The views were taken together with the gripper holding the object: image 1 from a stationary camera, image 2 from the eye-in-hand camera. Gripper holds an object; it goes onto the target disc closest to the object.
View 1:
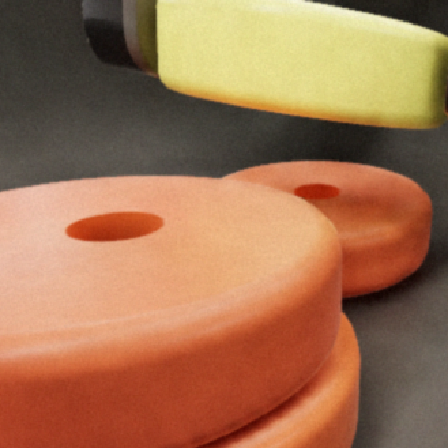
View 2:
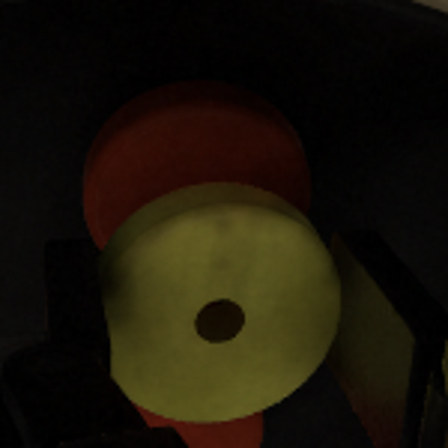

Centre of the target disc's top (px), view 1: (317, 188)
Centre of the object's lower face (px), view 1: (307, 107)
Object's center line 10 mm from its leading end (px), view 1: (315, 22)
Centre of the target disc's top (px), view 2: (199, 206)
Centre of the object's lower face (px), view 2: (208, 289)
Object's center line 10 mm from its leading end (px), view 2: (221, 322)
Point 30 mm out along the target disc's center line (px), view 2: (218, 324)
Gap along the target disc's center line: 13.2 mm
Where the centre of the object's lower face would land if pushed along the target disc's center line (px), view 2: (201, 241)
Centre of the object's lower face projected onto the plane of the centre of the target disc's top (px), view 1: (309, 202)

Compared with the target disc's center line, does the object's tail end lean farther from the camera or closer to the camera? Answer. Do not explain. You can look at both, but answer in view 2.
Closer

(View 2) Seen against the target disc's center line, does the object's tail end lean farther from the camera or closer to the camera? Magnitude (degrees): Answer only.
7° closer

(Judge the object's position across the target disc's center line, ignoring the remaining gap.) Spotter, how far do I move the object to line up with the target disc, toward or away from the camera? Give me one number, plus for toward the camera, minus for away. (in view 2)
+6.7 mm

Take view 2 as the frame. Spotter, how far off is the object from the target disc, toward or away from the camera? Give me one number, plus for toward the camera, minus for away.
-6.7 mm

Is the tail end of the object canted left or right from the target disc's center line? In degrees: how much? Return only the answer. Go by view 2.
6° right

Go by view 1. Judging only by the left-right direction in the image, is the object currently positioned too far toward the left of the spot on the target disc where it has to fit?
Yes

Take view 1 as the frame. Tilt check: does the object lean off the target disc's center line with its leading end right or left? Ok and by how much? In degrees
7° left

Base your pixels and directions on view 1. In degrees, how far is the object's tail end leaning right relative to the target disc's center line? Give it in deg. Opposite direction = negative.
7
